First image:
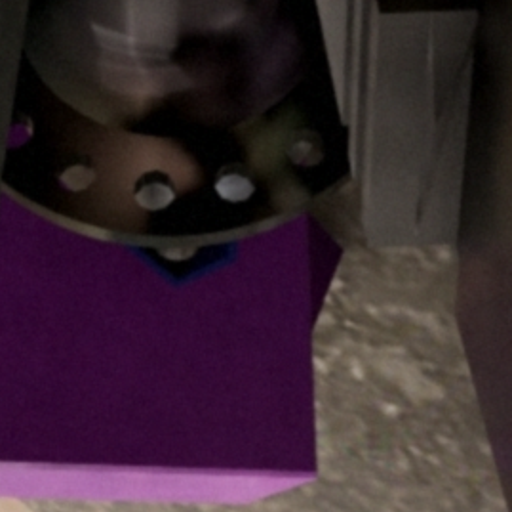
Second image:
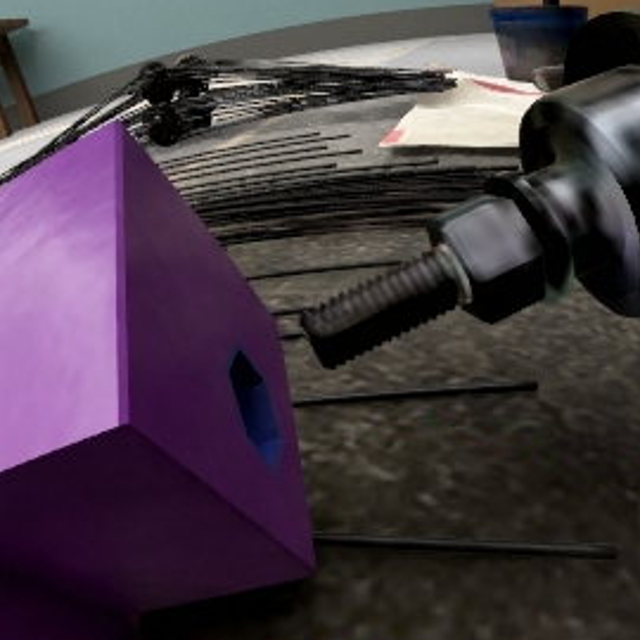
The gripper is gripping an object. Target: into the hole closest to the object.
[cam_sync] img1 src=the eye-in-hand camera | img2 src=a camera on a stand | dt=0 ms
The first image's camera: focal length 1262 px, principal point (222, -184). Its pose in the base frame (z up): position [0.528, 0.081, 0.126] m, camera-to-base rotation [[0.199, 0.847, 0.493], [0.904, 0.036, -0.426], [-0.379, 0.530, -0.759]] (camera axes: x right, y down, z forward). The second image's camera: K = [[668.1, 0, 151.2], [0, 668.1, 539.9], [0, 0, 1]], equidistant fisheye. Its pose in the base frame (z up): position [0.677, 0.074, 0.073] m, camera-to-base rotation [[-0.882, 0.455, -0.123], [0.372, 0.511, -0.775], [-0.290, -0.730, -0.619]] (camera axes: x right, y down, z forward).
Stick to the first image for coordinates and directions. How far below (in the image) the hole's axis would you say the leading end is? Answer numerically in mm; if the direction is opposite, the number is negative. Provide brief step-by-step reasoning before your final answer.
Leading end at (178, 231), hole at (182, 217)
Gap along the axis ≈ 9.2 mm
Pushed straight in, it lands at (159, 251)
Its miss has a component of 35.9 px down in the image
Scale that way ≈ 8.1 px/mm
Offset = 35.9 / 8.1 = 4.4 mm
Answer: 4.4
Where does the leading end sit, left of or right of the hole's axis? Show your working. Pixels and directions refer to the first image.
Leading end at (178, 231), hole at (182, 217)
Gap along the axis ≈ 9.2 mm
Pushed straight in, it lands at (159, 251)
Its miss has a component of 21.6 px left
Scale that way ≈ 7.75 px/mm
Offset = 21.6 / 7.75 = 2.8 mm
Answer: Left
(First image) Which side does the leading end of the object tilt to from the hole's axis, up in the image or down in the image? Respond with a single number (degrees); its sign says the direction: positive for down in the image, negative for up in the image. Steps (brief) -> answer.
Leading end at (178, 231)
50 mm back along its center line: (174, 18)
If it were straight, that would be at (320, 72)
The difference has a component of 46.3 px up in the image
At about 10.69 px/mm, that's 46.3 / 10.69 = 4.3 mm
Its back end leans asin(4.3 / 50) = 5° that way, so its leading end points down in the image
Answer: 5
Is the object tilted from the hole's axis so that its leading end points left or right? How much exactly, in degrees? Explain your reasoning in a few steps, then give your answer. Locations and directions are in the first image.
Leading end at (178, 231)
50 mm back along its center line: (174, 18)
If it were straight, that would be at (320, 72)
The difference has a component of 140.4 px left
At about 11.03 px/mm, that's 140.4 / 11.03 = 12.7 mm
Its back end leans asin(12.7 / 50) = 15° that way, so its leading end points right
Answer: Right, 15 degrees
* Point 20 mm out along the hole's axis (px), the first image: (225, 167)
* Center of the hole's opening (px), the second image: (256, 407)
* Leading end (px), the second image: (311, 344)
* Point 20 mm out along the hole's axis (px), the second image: (416, 356)
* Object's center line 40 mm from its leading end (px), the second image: (594, 207)
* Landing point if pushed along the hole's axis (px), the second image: (238, 370)
